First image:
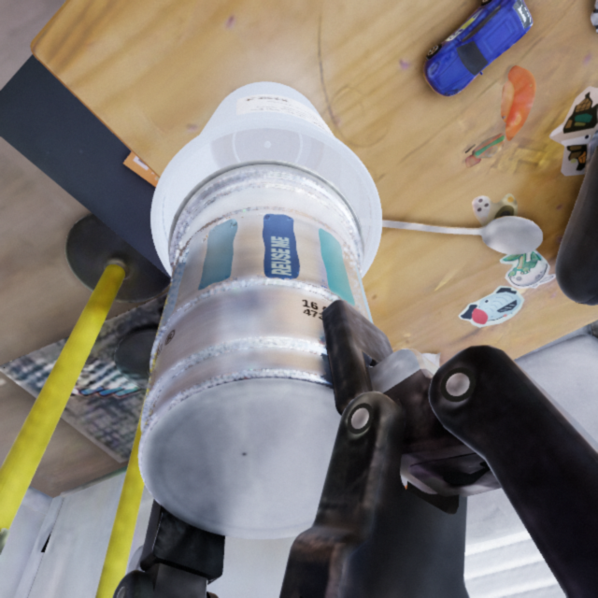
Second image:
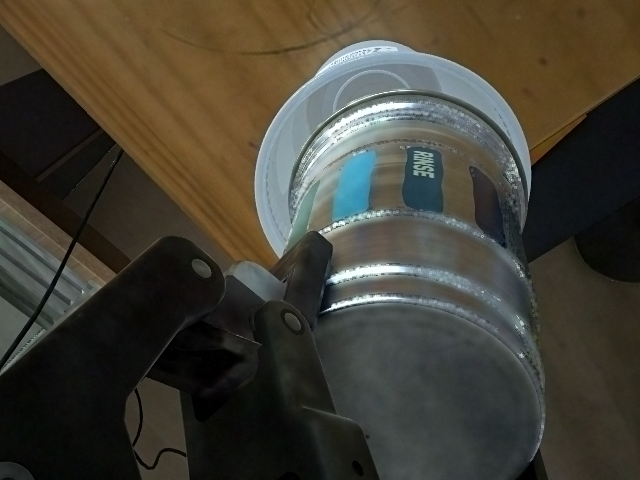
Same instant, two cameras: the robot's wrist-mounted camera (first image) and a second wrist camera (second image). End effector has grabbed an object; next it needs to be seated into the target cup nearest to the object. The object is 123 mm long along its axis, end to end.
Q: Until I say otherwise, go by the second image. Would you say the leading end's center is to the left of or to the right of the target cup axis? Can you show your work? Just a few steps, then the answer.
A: Leading end at [404, 206], target cup at [391, 194]
Gap along the axis ≈ 11.8 mm
Pushed straight in, it lands at [401, 195]
Its miss has a component of 9.9 px right
Scale that way ≈ 2.39 px/mm
Offset = 9.9 / 2.39 = 4.1 mm
Final answer: right
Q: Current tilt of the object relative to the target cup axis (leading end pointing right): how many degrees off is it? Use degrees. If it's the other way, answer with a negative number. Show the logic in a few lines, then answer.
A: Leading end at [404, 206]
50 mm back along its center line: [402, 266]
If it were straight, that would be at [419, 265]
The difference has a component of 16.6 px left
At about 3.04 px/mm, that's 16.6 / 3.04 = 5.5 mm
Its rear end leans asin(5.5 / 50) = 6° that way, so its leading end points right
Final answer: 6
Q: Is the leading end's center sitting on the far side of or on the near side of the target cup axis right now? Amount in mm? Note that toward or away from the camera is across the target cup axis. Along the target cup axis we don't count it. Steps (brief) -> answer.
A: The second image: leading end at [404, 206], target cup at [391, 194]
The first image: leading end at [267, 256], target cup at [268, 236]
Let g be the gap along the axis, d the offset away from the second image's camera, and s the offset to the right in the second image
s ≈ 4.1 mm
In the second image it looks 5.9 mm out along the axis: 0.38 g + 0.92 d - 0.02 s = 5.9
In the first image it looks 9.7 mm out along the axis: 0.5 g + 0.22 d + 0.84 s = 9.7
Solving: g = 11.8 mm, d = 1.6 mm
Final answer: far side, 1.6 mm
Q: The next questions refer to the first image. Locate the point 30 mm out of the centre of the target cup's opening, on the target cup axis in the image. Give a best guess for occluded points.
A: [269, 270]
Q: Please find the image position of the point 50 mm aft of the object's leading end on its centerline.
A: [267, 313]
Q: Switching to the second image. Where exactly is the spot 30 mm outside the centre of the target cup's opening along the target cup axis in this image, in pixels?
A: [397, 224]
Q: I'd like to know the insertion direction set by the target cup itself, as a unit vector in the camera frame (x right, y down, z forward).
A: [0.03, -0.44, 0.90]
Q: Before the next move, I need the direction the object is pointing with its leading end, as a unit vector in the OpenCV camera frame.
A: [0.14, -0.45, 0.88]
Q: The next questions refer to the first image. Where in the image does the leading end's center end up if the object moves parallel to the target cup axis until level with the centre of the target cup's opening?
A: [267, 244]
